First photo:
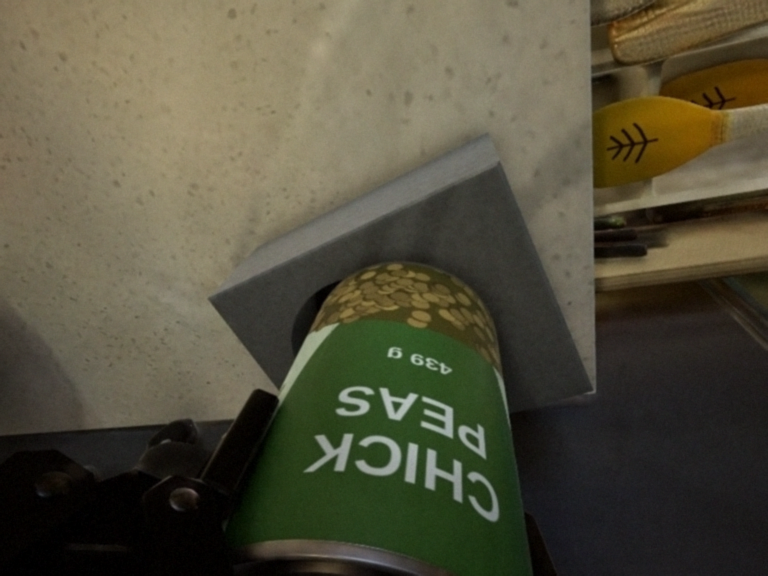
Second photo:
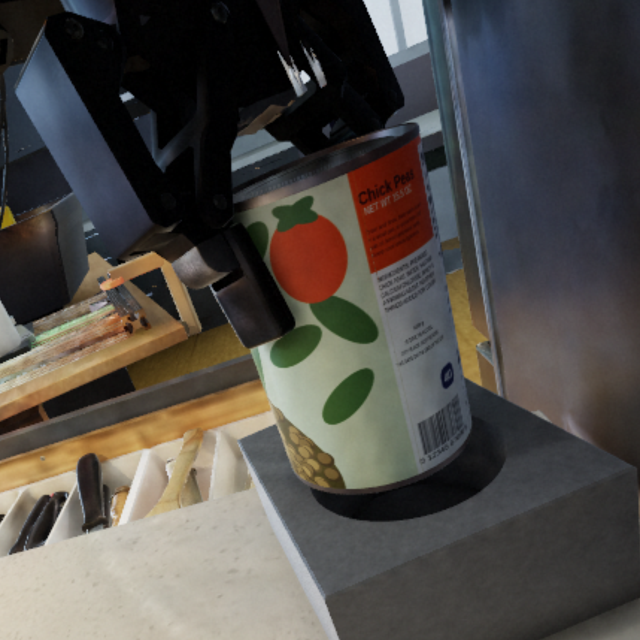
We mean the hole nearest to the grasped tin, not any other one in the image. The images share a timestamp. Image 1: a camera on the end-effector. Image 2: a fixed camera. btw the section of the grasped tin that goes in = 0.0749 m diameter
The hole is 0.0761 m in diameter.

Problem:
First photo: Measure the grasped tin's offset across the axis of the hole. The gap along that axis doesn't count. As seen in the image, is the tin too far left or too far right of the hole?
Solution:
Too far right
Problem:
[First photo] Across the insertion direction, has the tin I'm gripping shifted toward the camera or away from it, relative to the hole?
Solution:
It has shifted toward the camera.
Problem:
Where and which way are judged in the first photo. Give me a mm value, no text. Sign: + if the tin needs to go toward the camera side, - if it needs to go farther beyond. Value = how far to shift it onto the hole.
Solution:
-11.9
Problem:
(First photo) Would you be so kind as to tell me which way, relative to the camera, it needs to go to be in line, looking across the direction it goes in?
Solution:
Away from the camera
